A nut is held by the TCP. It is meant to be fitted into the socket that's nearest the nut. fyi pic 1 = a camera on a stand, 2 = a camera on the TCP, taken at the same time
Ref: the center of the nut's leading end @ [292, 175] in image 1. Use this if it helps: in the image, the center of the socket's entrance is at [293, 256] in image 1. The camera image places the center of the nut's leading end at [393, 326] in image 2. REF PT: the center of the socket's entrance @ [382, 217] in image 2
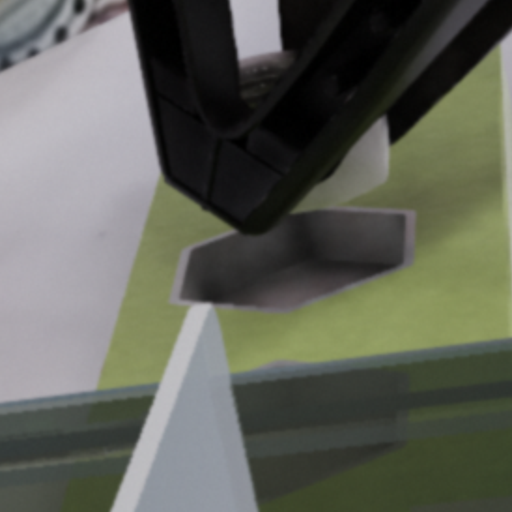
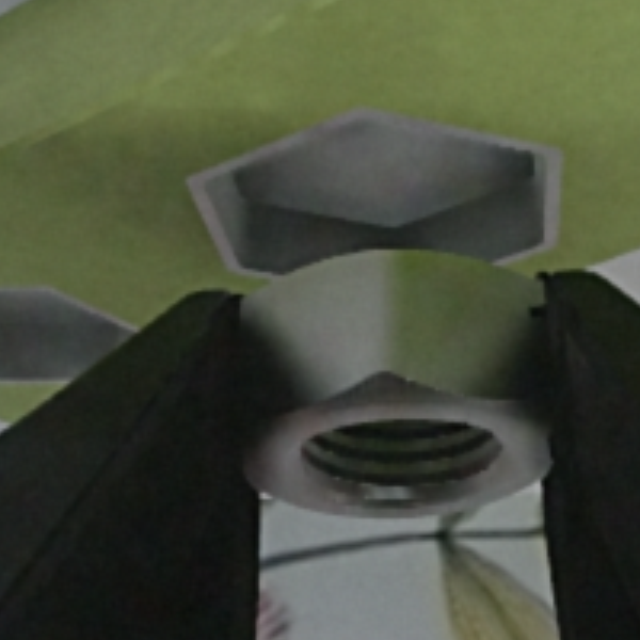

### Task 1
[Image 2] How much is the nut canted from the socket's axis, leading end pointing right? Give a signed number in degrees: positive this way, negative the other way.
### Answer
1

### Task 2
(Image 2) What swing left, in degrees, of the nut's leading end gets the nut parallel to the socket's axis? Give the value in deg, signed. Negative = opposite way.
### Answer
1

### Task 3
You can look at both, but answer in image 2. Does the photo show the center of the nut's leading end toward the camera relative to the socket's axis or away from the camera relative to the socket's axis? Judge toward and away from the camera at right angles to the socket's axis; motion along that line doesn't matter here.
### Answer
toward

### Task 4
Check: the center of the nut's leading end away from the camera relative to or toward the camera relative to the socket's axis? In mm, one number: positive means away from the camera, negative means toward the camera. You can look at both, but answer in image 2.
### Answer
-3.0

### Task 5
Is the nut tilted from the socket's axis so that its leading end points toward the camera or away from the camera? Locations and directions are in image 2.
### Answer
away

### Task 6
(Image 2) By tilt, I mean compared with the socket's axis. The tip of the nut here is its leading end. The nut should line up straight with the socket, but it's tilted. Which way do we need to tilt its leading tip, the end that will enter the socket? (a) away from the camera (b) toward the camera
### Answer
b

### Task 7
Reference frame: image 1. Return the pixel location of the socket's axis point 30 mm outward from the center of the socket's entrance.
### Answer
[243, 31]

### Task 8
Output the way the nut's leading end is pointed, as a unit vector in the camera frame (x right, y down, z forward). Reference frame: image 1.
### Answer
[0.15, 0.90, 0.40]

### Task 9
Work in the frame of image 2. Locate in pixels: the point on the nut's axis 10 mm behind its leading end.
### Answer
[399, 442]

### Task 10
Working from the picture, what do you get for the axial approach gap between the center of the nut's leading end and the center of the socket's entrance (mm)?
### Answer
11.4 mm

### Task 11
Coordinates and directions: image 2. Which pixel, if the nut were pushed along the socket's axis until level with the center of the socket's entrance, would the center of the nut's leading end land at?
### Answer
[386, 199]

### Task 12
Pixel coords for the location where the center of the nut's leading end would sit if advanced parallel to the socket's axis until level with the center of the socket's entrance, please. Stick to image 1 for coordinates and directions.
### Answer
[311, 259]

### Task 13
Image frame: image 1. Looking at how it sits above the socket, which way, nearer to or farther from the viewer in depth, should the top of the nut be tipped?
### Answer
Away from the viewer

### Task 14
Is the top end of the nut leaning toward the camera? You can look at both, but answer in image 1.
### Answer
Yes
